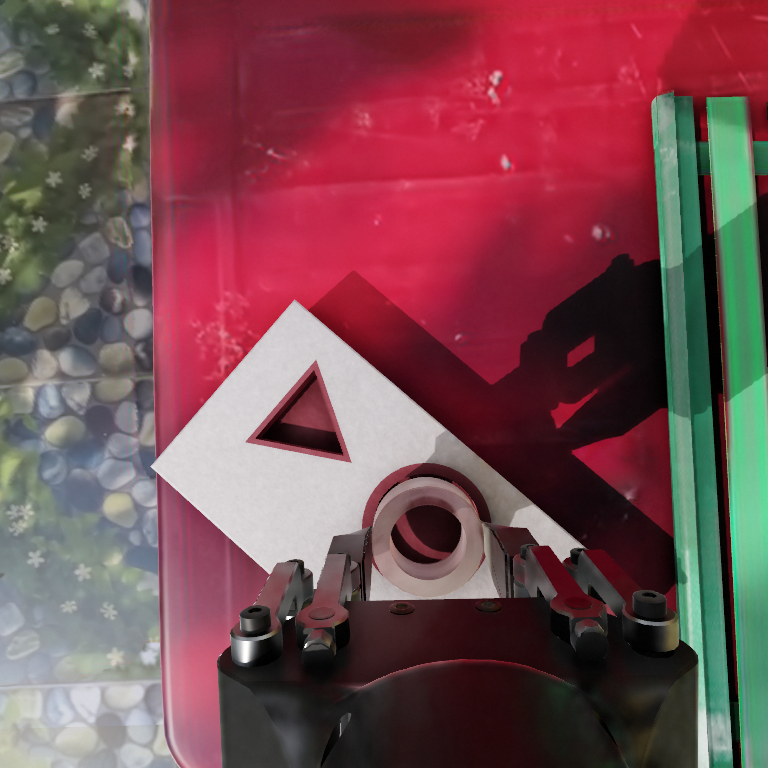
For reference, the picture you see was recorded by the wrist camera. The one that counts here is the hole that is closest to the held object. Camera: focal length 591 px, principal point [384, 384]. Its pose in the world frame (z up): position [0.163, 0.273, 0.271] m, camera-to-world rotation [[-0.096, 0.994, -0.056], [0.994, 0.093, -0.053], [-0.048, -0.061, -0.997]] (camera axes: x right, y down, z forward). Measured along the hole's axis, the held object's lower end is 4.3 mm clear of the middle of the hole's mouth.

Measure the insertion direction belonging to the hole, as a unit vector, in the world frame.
[0.00, 0.00, -1.00]
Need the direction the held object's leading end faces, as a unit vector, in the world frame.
[-0.12, -0.04, -0.99]
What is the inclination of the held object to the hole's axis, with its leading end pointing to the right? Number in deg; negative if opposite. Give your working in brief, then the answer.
Leading end at [425, 528]
10 mm back along its center line: [427, 537]
If it were straight, that would be at [426, 533]
The difference has a component of 0.7 px to the right
At about 2.63 px/mm, that's 0.7 / 2.63 = 0.3 mm
Its back end leans asin(0.3 / 10) = 2° that way, so its leading end points to the left
Answer: -2
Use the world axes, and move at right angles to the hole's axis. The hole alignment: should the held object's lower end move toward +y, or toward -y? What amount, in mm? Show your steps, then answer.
Move to the right ≈ 0.4 mm, along [-0.10, 1.00, 0.00]
Move toward the bottom of the picture ≈ 0.4 mm, along [1.00, 0.10, 0.00]
y: 0.4 × 1.0 + 0.4 × 0.1 = 0.4 mm
Answer: 0.4 mm +y
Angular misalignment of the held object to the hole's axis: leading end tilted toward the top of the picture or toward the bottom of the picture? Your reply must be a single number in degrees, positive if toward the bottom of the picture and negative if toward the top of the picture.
-7
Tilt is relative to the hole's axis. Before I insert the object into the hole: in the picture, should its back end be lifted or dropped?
Lifted
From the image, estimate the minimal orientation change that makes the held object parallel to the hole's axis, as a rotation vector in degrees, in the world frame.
[2, -7, 0]
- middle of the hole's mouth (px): [426, 528]
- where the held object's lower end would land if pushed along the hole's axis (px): [425, 527]
